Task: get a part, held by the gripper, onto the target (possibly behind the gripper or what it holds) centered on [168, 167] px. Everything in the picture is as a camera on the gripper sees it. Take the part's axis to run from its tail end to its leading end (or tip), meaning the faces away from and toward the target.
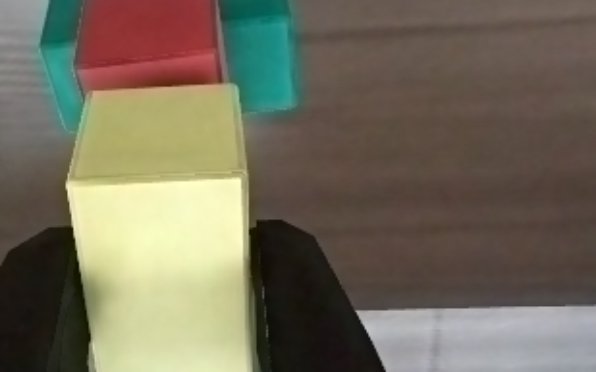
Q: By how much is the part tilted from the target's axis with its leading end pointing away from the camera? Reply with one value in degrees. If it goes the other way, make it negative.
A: 10
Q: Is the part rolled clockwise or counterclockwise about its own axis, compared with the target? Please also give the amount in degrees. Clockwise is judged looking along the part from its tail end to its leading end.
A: Clockwise, 5 degrees
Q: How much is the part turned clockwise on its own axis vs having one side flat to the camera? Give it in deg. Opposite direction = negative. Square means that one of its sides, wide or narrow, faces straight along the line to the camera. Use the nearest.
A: -4
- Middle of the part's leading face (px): [171, 215]
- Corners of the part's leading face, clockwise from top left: [85, 89], [237, 81], [243, 320], [116, 325]
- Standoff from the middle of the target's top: 14 mm
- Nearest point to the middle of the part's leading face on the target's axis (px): [168, 215]
